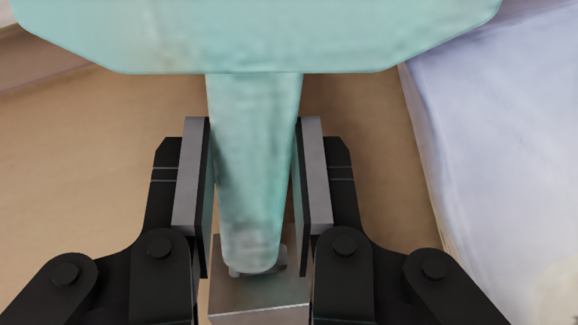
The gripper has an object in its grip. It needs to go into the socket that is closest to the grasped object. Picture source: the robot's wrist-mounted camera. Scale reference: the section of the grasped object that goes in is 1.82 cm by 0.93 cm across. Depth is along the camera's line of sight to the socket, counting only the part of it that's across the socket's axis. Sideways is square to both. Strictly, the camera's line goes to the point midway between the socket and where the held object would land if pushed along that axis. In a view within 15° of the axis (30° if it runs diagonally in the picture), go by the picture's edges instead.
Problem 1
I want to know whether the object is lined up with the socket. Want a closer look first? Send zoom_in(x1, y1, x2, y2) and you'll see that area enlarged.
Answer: zoom_in(140, 125, 340, 325)
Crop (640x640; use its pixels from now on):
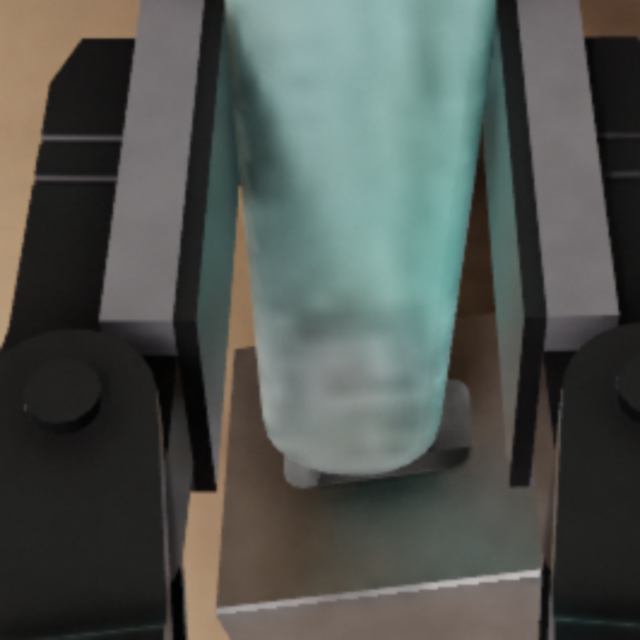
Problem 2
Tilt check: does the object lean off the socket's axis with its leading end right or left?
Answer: left
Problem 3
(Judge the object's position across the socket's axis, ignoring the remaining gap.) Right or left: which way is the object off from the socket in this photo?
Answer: It's off to the left.
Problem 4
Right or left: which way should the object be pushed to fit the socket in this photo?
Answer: It should be pushed to the right.
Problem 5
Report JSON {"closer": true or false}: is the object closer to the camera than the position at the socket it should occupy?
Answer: {"closer": true}
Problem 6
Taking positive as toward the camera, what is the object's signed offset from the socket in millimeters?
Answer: +3 mm
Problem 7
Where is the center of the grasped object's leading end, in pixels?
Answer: (353, 446)
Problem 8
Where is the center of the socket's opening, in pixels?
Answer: (377, 432)
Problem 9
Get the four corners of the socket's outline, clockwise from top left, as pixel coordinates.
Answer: (287, 400), (469, 376), (471, 466), (282, 490)
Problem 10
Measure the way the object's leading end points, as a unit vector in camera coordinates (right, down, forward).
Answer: [-0.05, 0.72, 0.69]
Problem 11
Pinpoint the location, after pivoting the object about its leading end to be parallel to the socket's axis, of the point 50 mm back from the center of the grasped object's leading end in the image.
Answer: (215, 128)
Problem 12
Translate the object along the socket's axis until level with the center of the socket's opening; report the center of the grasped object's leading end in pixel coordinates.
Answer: (361, 463)
